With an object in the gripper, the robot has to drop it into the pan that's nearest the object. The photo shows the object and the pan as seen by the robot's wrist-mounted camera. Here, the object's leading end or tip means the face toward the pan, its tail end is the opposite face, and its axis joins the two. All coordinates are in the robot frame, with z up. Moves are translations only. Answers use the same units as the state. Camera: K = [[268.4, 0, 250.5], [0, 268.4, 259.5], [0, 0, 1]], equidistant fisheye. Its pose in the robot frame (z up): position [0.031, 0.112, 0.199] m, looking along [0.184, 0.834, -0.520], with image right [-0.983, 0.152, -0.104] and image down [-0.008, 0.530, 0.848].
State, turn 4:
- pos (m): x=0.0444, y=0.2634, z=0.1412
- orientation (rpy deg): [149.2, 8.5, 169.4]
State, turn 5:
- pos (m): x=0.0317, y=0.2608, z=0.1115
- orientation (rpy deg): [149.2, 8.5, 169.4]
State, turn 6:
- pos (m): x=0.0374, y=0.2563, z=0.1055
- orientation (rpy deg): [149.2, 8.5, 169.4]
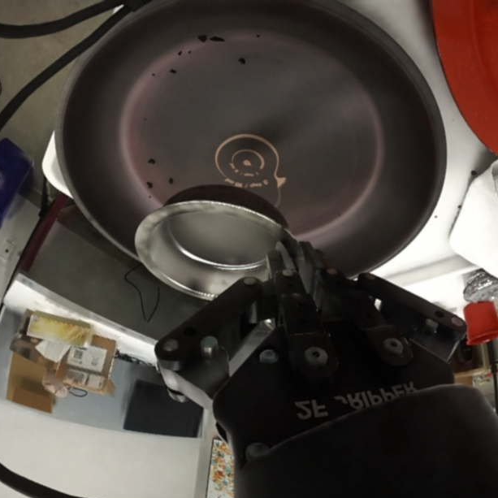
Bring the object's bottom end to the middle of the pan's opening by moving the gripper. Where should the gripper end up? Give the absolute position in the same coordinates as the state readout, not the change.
x=0.0353, y=0.2715, z=0.0704
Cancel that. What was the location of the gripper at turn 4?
x=0.0444, y=0.2634, z=0.1412
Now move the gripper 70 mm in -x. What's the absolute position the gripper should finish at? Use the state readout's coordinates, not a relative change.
x=-0.0326, y=0.2563, z=0.1055
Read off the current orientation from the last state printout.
[149.2, 8.5, 169.4]
